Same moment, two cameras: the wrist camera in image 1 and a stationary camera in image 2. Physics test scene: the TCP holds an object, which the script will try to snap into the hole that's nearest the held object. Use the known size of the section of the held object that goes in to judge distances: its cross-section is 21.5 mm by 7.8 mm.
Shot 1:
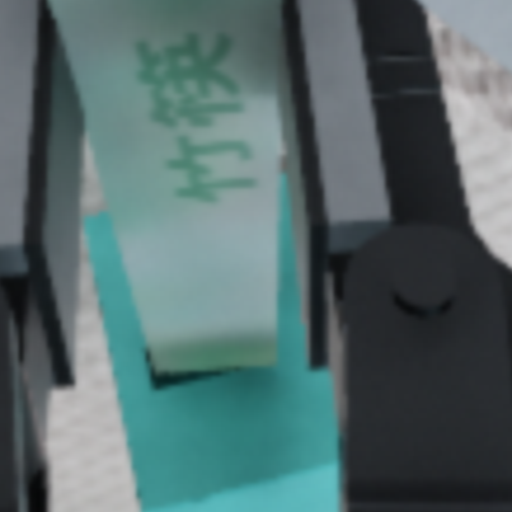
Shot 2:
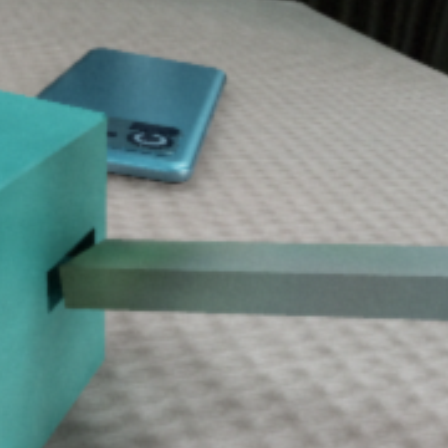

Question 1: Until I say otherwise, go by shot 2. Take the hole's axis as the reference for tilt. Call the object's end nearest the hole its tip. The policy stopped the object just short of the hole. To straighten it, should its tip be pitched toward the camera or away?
Its tip should be pitched toward the camera.
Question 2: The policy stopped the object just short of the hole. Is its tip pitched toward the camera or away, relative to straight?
Its tip is pitched away from the camera.
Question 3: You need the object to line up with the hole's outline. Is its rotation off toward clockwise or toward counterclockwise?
It's off toward clockwise.
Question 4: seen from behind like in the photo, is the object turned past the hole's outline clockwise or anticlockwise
clockwise
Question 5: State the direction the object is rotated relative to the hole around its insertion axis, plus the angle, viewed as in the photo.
clockwise, 10°
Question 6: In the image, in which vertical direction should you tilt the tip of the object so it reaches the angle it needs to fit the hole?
Up
